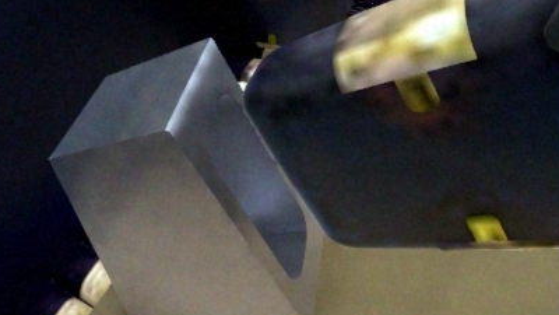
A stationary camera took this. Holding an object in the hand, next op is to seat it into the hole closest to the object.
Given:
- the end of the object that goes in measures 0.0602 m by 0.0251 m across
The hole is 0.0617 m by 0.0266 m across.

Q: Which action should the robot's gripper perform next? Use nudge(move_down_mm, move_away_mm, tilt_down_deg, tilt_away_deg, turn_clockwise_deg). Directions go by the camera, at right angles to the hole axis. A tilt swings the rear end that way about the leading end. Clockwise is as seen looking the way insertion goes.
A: nudge(8.4, 0.3, 1, 8, -5)
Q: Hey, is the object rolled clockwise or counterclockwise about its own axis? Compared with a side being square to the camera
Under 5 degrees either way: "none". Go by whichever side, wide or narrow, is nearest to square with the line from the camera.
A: counterclockwise
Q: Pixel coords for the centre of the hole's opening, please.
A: (263, 190)
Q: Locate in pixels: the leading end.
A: (289, 156)
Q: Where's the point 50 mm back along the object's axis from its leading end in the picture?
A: (510, 115)
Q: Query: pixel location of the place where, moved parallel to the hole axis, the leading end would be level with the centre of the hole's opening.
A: (258, 162)
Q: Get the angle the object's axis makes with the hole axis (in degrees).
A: 8 degrees
